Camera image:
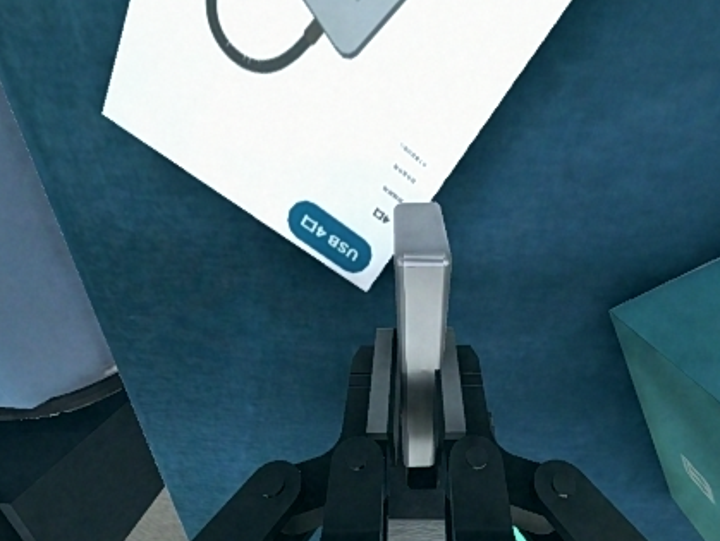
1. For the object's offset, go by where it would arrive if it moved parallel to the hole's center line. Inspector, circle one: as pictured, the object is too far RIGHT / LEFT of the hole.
Left
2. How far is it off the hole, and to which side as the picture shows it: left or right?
1.9 mm to the left
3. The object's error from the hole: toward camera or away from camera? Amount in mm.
Away from camera, 6.3 mm.
